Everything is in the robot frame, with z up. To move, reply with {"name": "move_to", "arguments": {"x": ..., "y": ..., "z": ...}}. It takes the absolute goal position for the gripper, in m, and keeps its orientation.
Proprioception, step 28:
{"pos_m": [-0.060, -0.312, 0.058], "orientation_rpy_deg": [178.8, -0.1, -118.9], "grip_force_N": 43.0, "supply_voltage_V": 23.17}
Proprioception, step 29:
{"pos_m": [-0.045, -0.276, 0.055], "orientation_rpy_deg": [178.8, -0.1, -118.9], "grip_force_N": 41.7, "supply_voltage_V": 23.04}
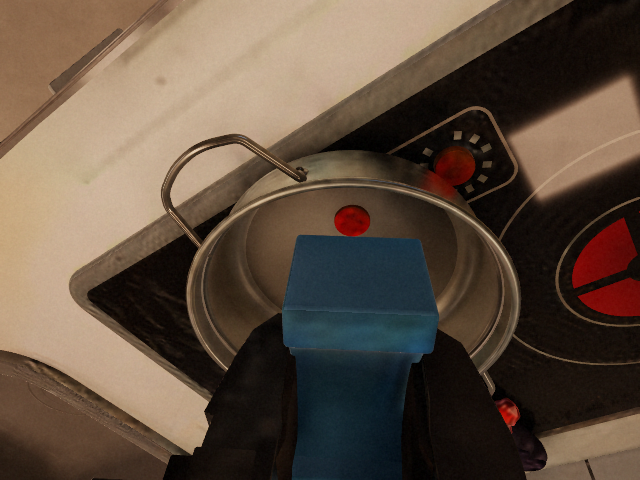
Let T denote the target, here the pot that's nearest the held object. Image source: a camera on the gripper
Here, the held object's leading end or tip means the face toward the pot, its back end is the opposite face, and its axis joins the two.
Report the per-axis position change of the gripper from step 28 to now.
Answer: [0.015, 0.036, -0.003]
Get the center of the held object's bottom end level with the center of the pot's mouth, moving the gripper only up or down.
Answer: {"name": "move_to", "arguments": {"x": -0.045, "y": -0.276, "z": 0.042}}
